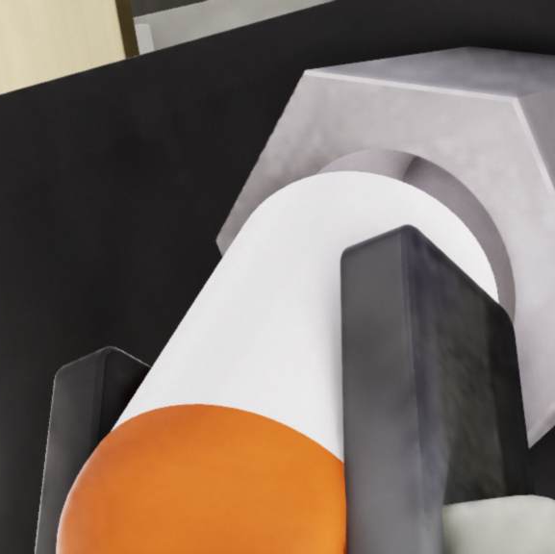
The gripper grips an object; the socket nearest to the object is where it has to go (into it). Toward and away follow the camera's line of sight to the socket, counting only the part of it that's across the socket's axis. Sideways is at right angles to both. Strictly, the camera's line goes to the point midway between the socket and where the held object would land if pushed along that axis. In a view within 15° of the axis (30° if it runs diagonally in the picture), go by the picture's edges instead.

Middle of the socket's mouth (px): (390, 284)
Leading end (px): (362, 296)
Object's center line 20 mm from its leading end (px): (316, 386)
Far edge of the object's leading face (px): (262, 352)
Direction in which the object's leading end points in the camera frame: [0.26, -0.46, 0.85]
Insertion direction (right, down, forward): [0.55, -0.24, 0.80]
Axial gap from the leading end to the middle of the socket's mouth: 0.0066 m
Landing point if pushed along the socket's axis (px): (390, 283)
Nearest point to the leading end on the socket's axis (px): (362, 297)
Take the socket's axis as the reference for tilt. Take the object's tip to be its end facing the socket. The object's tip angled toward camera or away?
away
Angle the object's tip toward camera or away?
toward
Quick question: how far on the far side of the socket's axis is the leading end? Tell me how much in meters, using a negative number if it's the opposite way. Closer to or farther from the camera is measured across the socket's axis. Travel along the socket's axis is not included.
-0.0002
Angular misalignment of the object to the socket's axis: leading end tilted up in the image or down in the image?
Up
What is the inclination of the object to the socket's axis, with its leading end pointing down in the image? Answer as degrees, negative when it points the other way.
-19
